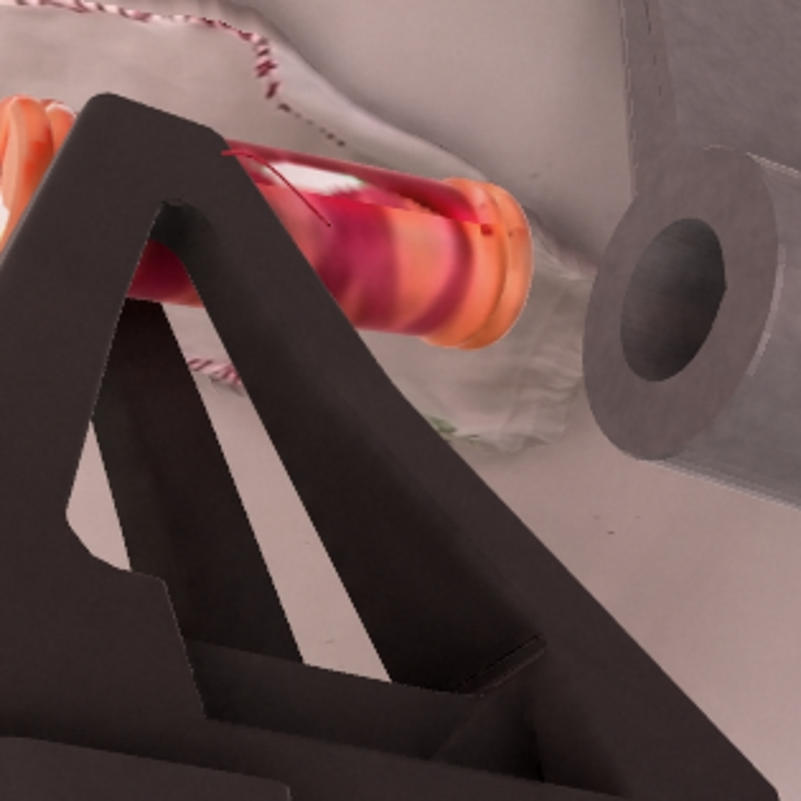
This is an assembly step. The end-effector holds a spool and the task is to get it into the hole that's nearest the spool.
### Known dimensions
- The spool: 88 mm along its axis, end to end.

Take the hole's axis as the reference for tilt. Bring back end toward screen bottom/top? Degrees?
Toward screen top, 8°
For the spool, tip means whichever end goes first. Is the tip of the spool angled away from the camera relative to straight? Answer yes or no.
yes
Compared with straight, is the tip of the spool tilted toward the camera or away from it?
The tip is tilted 12° away from the camera.
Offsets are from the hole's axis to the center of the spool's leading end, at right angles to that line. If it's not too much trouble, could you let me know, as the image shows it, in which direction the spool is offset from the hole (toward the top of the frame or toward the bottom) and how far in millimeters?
Toward the bottom of the frame, 3.6 mm
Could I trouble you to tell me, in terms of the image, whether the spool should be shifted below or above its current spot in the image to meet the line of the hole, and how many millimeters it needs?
Above, 3.6 mm
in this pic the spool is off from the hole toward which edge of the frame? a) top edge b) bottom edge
b
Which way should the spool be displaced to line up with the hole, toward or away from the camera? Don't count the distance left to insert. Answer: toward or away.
away
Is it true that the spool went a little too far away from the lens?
No
